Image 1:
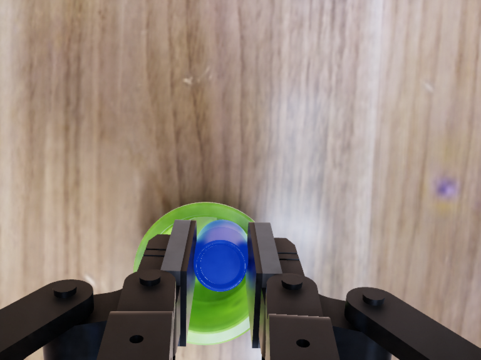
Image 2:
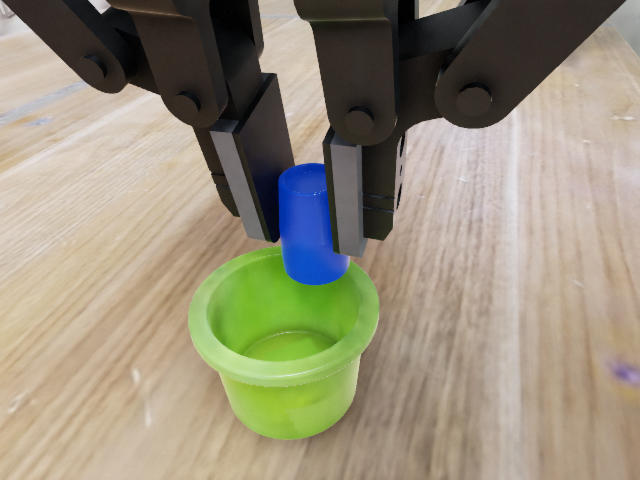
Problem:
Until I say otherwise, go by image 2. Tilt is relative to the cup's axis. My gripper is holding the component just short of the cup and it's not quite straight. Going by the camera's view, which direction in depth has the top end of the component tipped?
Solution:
Toward the camera

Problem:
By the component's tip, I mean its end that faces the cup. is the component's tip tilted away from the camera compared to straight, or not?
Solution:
yes

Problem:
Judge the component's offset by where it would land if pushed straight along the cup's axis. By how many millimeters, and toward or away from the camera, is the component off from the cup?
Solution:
8.5 mm away from the camera.

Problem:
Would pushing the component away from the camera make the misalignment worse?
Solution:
Yes

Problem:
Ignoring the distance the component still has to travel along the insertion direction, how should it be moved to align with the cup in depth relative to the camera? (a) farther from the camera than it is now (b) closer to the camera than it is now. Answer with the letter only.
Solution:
b

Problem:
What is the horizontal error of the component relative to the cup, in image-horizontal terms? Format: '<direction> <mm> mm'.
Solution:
right 9.7 mm

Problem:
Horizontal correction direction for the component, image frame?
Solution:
left

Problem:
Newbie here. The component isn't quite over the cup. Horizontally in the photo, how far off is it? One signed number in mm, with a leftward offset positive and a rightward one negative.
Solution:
-9.7 mm

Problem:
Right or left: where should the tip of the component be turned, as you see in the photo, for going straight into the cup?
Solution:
left

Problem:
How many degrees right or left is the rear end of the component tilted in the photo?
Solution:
1.5° left.
